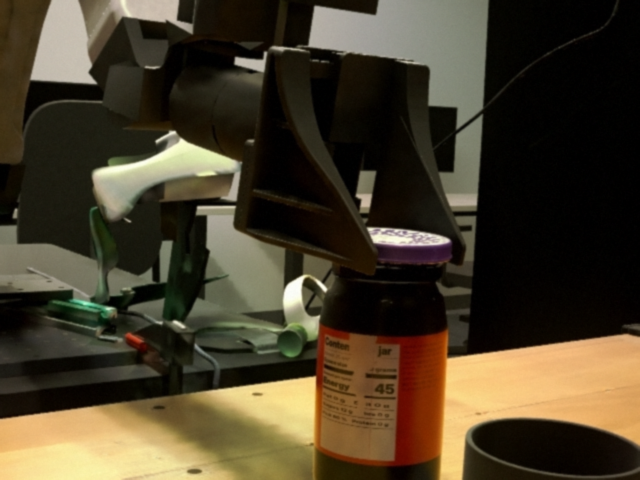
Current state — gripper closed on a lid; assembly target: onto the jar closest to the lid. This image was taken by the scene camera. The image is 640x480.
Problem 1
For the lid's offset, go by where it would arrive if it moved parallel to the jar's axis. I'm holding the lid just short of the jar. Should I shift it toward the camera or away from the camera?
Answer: I should shift it away from the camera.
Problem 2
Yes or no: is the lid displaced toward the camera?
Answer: Yes
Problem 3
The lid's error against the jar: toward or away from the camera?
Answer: Toward
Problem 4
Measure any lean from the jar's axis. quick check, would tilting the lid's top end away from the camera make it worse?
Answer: no
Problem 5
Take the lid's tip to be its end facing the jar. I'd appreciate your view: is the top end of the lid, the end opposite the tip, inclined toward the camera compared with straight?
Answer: Yes
